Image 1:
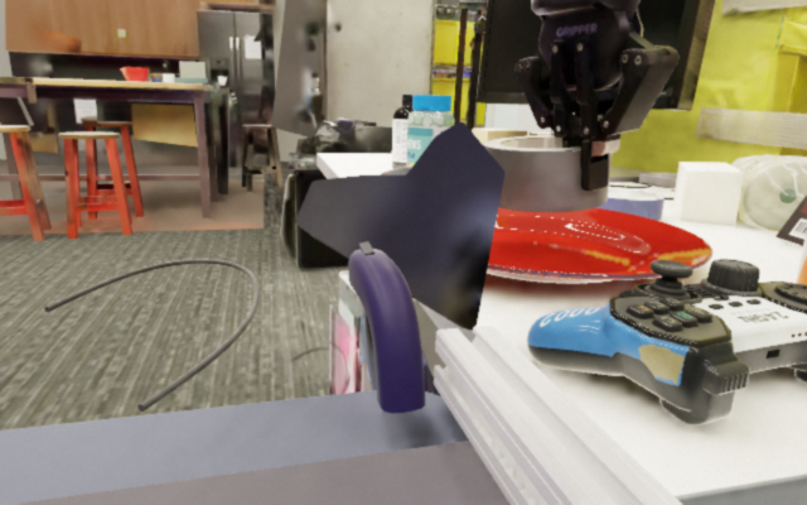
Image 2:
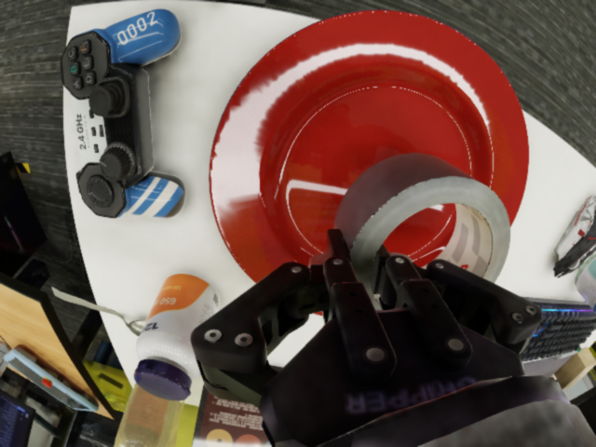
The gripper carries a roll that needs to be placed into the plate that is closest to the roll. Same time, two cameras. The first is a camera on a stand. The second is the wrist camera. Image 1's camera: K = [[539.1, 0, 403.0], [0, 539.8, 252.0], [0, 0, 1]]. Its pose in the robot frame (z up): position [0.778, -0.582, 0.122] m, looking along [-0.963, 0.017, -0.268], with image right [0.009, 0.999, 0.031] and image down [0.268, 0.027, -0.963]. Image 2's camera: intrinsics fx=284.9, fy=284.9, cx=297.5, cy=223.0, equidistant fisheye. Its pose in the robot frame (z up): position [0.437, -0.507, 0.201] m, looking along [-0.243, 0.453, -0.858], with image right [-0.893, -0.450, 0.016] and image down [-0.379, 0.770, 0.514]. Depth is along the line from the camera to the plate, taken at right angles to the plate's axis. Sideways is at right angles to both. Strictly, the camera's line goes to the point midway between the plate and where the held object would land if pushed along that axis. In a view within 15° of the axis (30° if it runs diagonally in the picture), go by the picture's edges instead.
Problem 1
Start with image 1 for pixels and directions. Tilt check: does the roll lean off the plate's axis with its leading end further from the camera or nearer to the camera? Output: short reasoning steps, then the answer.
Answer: If it were straight, the roll would be seen about 81° from end-on
It's seen about 77° from end-on
Its rear end leans 81 - 77 = 4° nearer to the camera, so its leading end points further from the camera
Answer: Further

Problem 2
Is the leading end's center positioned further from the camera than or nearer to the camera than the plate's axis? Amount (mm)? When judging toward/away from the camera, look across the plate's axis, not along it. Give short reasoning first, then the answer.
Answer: Image 1: leading end at (543, 197), plate at (540, 227)
Image 2: leading end at (408, 227), plate at (389, 201)
Let g be the gap along the axis, d the offset away from image 1's camera, and s the offset to the right in image 1
s ≈ 0.4 mm
In image 1 it looks 25.4 mm out along the axis: 0.98 g + 0.21 d = 25.4
In image 2 it looks 21.6 mm out along the axis: 0.54 g + 0.83 d + 0.14 s = 21.6
Solving: g = 23.7 mm, d = 10.6 mm
Answer: Further, 10.6 mm
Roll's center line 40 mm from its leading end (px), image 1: (545, 150)
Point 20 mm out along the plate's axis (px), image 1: (542, 204)
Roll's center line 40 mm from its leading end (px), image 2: (432, 259)
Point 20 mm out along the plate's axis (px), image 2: (398, 215)
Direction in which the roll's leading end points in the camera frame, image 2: [-0.01, -0.44, 0.90]
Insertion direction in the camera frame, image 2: [-0.02, -0.51, 0.86]
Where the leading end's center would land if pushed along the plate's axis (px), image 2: (397, 210)
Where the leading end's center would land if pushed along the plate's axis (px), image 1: (540, 225)

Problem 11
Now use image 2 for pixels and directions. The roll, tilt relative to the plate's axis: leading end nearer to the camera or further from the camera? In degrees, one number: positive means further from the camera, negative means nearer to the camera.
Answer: 4

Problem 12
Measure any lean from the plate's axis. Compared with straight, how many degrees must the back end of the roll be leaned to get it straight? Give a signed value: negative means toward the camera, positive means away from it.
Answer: +4°
